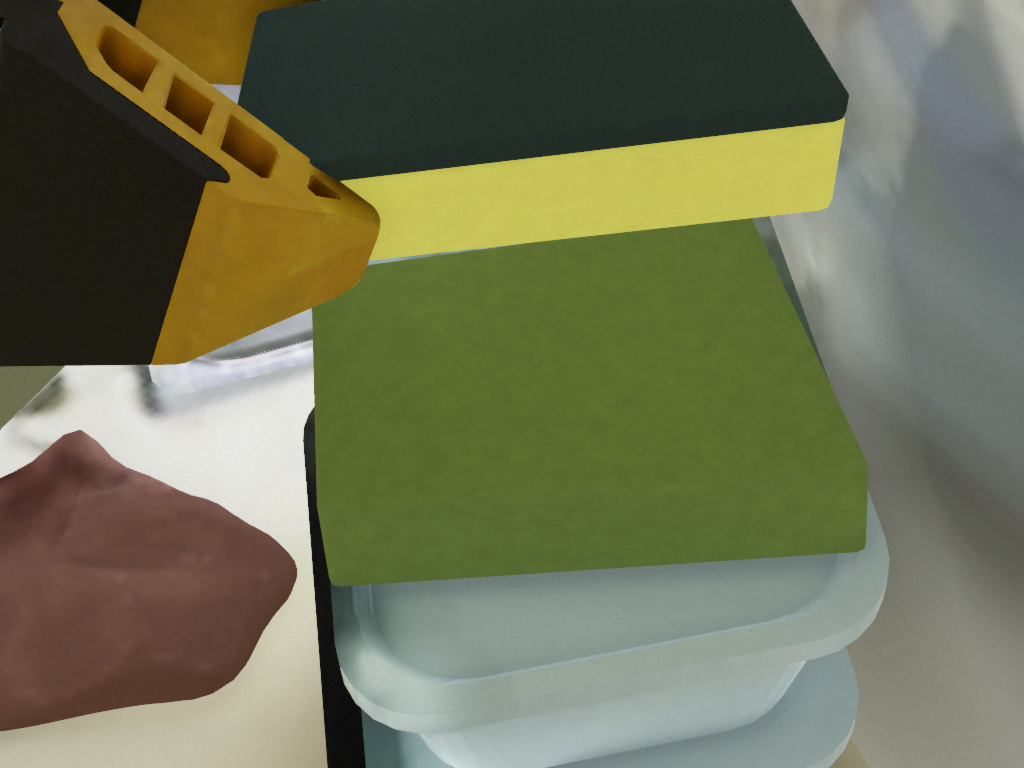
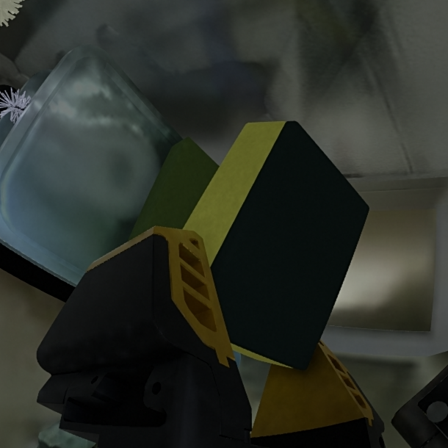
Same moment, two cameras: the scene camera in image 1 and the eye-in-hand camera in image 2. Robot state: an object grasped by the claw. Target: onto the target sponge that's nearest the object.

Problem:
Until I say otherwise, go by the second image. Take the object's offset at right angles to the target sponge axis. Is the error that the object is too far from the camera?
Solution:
No
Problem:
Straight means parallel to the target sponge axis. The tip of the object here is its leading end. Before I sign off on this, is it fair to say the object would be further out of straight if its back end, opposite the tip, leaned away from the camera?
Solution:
No
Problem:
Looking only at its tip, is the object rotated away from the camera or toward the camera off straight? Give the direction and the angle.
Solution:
Away from the camera, 14°
